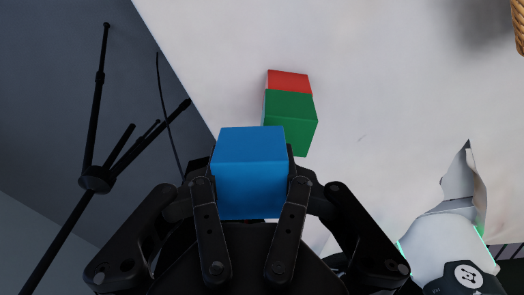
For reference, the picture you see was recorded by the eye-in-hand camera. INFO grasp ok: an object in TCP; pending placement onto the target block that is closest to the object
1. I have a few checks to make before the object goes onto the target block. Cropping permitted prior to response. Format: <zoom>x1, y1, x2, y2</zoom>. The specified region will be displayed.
<zoom>90, 50, 330, 290</zoom>
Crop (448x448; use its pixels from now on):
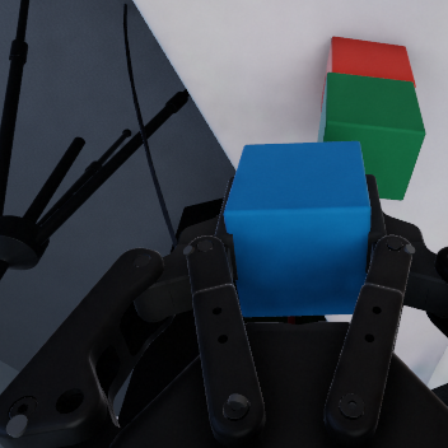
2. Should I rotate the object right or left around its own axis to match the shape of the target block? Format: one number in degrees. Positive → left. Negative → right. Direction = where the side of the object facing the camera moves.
-9
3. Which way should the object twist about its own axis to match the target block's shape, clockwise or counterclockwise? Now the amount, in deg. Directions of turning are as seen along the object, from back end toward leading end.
Clockwise, 9°
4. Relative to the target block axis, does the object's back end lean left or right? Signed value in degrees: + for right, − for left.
1
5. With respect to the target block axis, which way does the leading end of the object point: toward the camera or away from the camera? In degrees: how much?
Away, 11°
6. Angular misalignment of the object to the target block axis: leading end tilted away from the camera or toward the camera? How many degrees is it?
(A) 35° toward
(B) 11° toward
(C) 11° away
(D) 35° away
C
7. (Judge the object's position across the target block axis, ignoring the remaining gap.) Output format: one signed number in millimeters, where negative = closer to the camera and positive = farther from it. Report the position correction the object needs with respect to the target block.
16.5
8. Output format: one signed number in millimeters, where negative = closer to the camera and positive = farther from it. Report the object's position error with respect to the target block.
-16.5
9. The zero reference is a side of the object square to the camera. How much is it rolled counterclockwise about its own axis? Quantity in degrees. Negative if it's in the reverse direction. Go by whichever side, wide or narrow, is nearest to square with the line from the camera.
6
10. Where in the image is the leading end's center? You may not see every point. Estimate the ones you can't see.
(305, 191)
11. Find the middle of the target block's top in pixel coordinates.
(368, 165)
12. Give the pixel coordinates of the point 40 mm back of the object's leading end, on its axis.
(302, 251)
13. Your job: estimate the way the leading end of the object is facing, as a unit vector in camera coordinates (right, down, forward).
[0.00, -0.53, 0.85]
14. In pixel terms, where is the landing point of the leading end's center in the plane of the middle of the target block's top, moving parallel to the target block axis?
(307, 142)
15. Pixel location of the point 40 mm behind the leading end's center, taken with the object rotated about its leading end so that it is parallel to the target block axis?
(301, 264)
